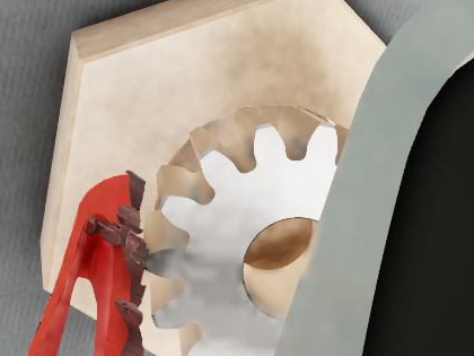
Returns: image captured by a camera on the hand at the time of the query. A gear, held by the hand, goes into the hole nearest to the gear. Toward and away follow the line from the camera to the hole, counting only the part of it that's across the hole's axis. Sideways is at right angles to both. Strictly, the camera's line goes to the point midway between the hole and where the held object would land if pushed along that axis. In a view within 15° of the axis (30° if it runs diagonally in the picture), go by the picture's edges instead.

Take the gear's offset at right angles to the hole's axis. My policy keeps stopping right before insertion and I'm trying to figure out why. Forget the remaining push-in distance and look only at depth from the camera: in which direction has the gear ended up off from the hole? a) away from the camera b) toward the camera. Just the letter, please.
b

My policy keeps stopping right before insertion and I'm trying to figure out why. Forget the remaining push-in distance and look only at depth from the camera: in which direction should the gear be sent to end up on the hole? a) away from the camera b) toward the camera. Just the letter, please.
a

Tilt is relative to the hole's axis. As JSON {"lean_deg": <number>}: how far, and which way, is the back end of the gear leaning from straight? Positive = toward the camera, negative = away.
{"lean_deg": 15}

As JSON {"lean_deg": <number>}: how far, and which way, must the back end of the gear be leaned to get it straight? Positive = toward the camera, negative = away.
{"lean_deg": -15}

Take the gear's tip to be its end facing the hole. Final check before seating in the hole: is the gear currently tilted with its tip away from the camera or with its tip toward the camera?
It is tilted with its tip 15° away from the camera.

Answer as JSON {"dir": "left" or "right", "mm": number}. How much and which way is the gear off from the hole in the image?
{"dir": "left", "mm": 1}
